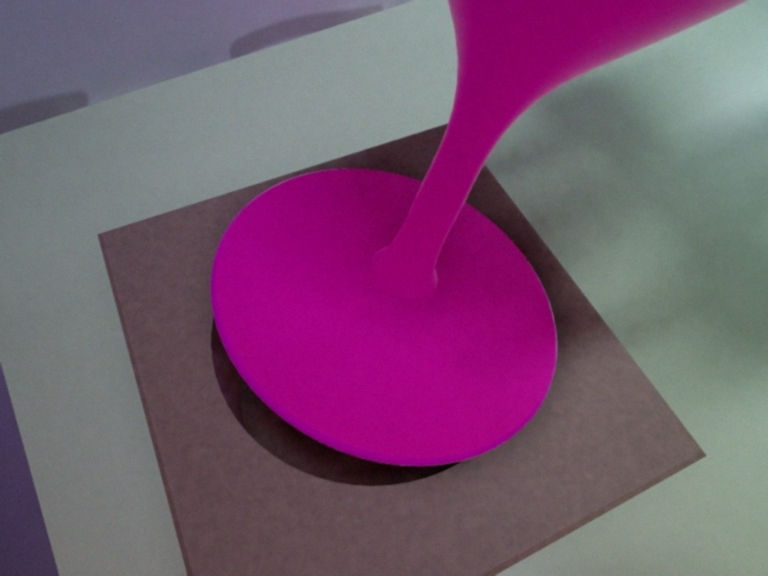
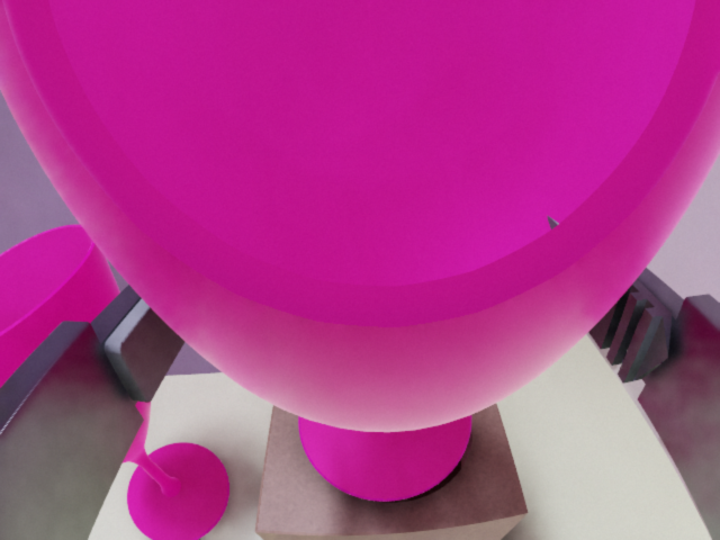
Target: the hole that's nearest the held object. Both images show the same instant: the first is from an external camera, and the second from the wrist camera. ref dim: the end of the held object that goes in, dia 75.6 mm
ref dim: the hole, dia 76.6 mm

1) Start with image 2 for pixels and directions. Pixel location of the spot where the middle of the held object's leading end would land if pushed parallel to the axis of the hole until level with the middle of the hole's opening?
[385, 433]
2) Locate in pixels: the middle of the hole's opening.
[392, 427]
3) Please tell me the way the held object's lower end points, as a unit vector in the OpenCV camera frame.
[0.06, 0.65, 0.76]
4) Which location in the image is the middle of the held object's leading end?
[385, 415]
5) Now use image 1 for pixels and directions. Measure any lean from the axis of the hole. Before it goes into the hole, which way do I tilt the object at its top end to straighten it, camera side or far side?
Camera side
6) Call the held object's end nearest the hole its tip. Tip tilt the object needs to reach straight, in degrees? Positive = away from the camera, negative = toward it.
+7°
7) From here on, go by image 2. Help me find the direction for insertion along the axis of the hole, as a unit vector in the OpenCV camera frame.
[0.06, 0.82, 0.56]
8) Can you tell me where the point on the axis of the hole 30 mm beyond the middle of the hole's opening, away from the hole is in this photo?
[392, 390]
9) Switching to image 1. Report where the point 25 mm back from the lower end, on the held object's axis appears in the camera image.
[433, 213]
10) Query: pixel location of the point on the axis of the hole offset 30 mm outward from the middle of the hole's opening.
[375, 249]
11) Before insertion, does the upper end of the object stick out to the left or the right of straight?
right
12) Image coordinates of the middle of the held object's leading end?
[393, 294]
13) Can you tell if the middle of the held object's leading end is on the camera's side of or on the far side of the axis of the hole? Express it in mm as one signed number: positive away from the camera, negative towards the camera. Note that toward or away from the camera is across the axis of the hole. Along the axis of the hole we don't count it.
-1
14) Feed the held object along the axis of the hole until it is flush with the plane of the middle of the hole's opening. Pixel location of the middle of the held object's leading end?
[390, 327]
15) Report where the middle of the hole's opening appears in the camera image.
[373, 321]
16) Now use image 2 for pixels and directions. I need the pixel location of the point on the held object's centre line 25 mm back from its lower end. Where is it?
[385, 396]
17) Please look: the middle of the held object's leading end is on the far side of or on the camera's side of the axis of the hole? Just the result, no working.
Camera's side
